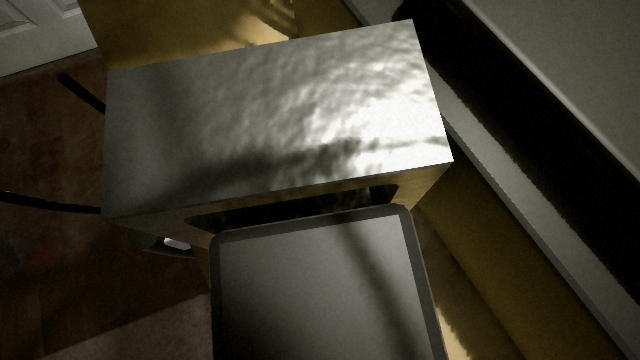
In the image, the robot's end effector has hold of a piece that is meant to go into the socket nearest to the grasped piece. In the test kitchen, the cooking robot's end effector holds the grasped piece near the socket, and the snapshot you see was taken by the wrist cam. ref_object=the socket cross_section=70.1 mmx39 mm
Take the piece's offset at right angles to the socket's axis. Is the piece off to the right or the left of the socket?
It's off to the right.
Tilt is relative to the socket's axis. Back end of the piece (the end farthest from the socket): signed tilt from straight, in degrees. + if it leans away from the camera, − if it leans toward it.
-3°
